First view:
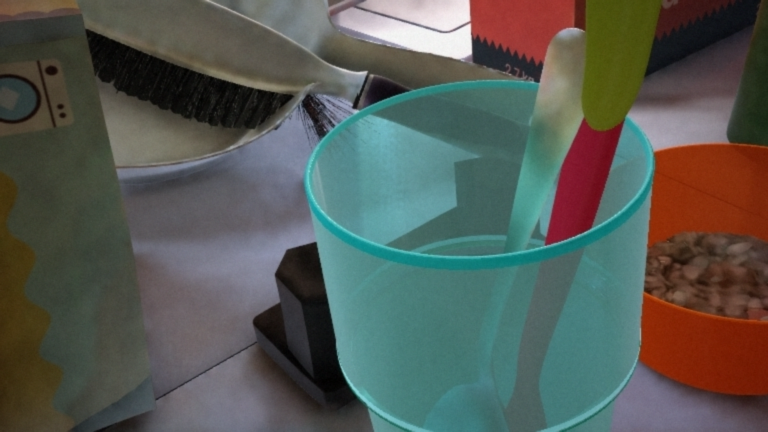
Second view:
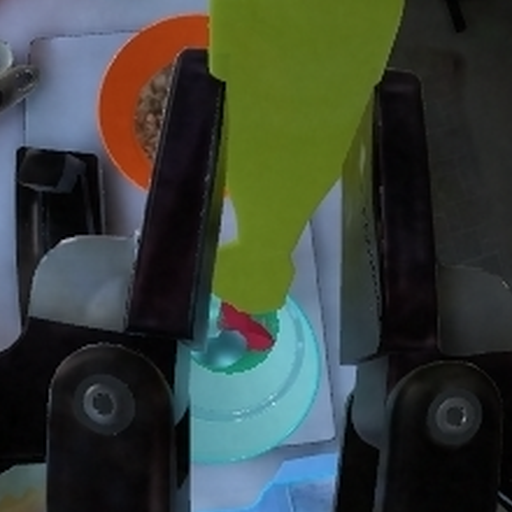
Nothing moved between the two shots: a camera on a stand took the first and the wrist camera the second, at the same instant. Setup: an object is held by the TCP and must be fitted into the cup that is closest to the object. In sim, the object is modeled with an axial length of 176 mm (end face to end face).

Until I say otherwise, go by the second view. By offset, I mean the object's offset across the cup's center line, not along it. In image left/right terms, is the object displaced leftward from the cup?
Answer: No
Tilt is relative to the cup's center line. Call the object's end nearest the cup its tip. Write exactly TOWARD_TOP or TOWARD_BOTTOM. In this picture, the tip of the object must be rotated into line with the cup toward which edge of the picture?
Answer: TOWARD_TOP
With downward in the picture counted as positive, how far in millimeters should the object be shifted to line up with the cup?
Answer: +23.0 mm
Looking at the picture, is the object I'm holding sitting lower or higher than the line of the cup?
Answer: higher
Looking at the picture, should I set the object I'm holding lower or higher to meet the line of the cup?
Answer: lower
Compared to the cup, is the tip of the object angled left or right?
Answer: Left.
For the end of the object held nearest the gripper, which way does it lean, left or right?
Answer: right
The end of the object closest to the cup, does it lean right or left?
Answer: It leans left.
